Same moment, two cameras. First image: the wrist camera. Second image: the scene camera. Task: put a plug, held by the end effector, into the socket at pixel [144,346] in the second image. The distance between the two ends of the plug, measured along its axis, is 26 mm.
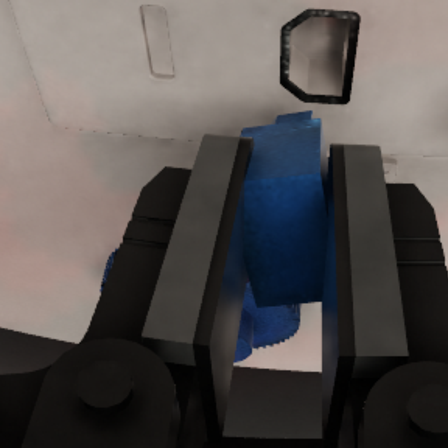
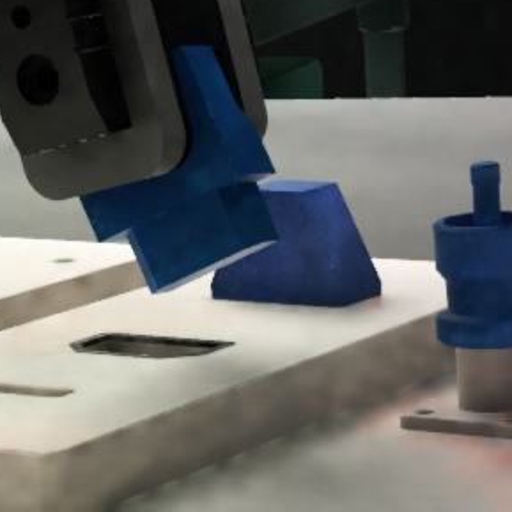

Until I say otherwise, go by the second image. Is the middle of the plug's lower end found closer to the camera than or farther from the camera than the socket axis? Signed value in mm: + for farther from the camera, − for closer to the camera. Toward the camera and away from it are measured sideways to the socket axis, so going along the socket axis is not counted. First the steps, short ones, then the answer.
The second image: leading end at [212, 268], socket at [144, 346]
The first image: leading end at [295, 158], socket at [317, 59]
Let g be the gap along the axis, d the offset away from the second image's camera, and s the offset to the right in the second image
s ≈ 9.3 mm
In the second image it looks 9.3 mm out along the axis: 0.98 g + 0.19 d = 9.3
In the first image it looks -2.7 mm across the axis (right is positive): 0.84 d + 0.55 s = -2.7
Solving: g = 11.3 mm, d = -9.3 mm
Answer: -9.3

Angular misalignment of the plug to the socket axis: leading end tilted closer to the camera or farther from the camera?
Closer

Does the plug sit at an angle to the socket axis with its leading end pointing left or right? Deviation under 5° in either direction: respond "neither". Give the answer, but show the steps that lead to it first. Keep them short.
Leading end at [212, 268]
10 mm back along its center line: [181, 196]
If it were straight, that would be at [208, 190]
The difference has a component of 27.5 px left
At about 7.9 px/mm, that's 27.5 / 7.9 = 3.5 mm
Its rear end leans asin(3.5 / 10) = 20° that way, so its leading end points right
Answer: Right

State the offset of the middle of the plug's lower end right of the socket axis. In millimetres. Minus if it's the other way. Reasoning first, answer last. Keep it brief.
Leading end at [212, 268], socket at [144, 346]
Gap along the axis ≈ 11.4 mm
Pushed straight in, it lands at [217, 356]
Its miss has a component of 72.0 px right
Scale that way ≈ 7.77 px/mm
Offset = 72.0 / 7.77 = 9.3 mm
Answer: 9.3
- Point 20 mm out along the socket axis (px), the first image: [312, 150]
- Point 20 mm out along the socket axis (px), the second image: [136, 194]
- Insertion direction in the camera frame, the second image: [0.05, 0.99, 0.13]
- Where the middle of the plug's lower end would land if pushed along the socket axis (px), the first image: [299, 110]

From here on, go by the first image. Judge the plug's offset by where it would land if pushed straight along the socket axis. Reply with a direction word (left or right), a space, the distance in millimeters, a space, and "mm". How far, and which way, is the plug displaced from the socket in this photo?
left 2.5 mm

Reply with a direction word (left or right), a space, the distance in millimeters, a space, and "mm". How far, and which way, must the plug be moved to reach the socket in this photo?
right 2.5 mm
